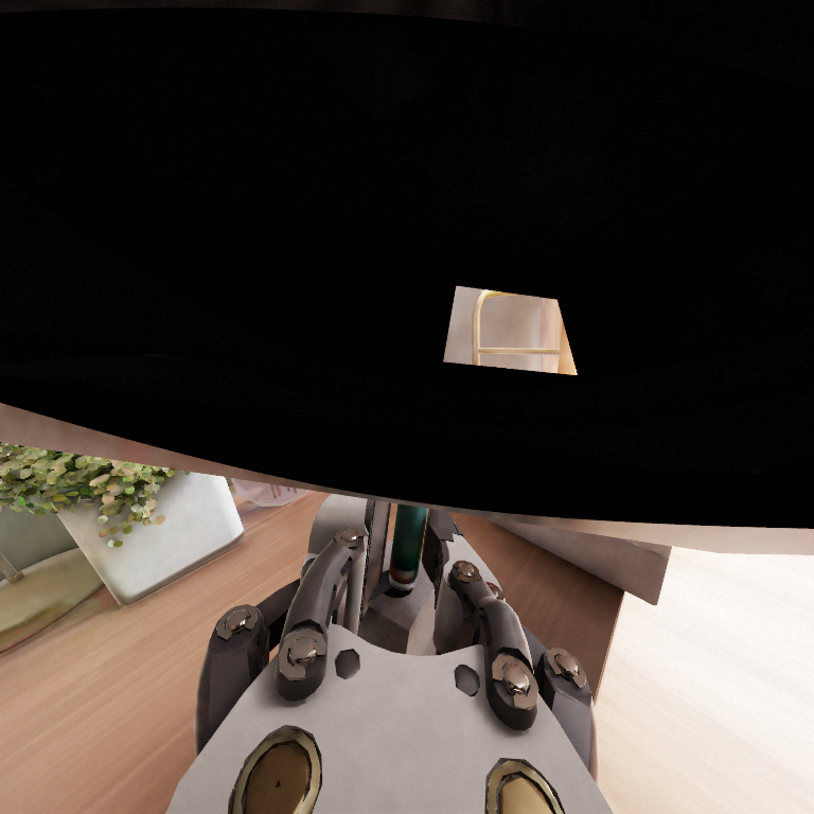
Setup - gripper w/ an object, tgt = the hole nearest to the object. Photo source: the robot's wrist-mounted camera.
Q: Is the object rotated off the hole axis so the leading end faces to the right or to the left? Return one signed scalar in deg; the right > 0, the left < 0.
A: 0
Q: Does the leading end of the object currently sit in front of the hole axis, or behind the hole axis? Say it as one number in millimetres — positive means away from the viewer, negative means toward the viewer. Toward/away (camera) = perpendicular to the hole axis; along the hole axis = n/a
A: 2
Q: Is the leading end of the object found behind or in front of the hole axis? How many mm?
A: 2 mm behind
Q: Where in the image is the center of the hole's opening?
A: (395, 582)
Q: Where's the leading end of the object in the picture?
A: (402, 580)
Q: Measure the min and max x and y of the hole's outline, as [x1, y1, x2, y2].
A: [376, 569, 413, 598]
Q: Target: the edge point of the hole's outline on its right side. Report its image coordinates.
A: (413, 586)
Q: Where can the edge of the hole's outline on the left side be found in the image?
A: (376, 579)
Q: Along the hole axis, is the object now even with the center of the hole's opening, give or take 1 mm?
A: yes
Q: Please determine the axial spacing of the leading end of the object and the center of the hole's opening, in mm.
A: 1
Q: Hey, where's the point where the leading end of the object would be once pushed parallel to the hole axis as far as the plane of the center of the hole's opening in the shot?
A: (402, 581)
